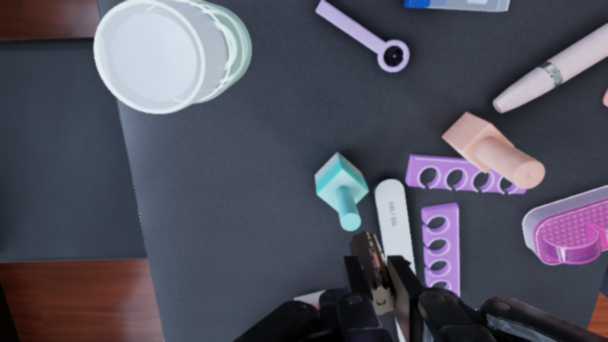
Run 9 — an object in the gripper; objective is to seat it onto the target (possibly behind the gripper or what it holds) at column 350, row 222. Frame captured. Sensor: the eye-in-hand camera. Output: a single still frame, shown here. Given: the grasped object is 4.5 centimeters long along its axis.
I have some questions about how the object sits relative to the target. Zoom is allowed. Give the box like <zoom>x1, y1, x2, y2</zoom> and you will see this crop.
<zoom>280, 190, 400, 310</zoom>
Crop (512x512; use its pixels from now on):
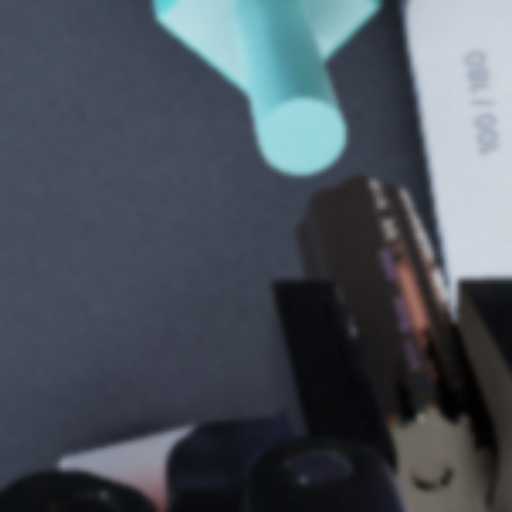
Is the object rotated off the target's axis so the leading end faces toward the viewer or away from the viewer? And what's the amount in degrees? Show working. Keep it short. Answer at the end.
If it were straight, the object would be seen about 33° from end-on
It's seen about 32° from end-on
Its rear end leans 33 - 32 = 1° toward the viewer, so its leading end points away from the viewer
Final answer: 1° away
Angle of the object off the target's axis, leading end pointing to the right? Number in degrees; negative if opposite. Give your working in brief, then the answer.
Leading end at (358, 231)
30 mm back along its center line: (403, 380)
If it were straight, that would be at (405, 386)
The difference has a component of 0.1 px to the left
At about 9.69 px/mm, that's 0.1 / 9.69 = 0.0 mm
Its rear end leans asin(0.0 / 30) = 0° that way
Final answer: 0
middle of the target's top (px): (302, 136)
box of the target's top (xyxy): [259, 98, 345, 174]
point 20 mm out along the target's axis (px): (323, 214)
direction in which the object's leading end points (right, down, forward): [0.00, -0.33, 0.94]
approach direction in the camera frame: [-0.01, -0.36, 0.93]
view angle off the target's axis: 30°
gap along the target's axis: 25.0 mm
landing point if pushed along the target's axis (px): (328, 132)
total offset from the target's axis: 3.6 mm
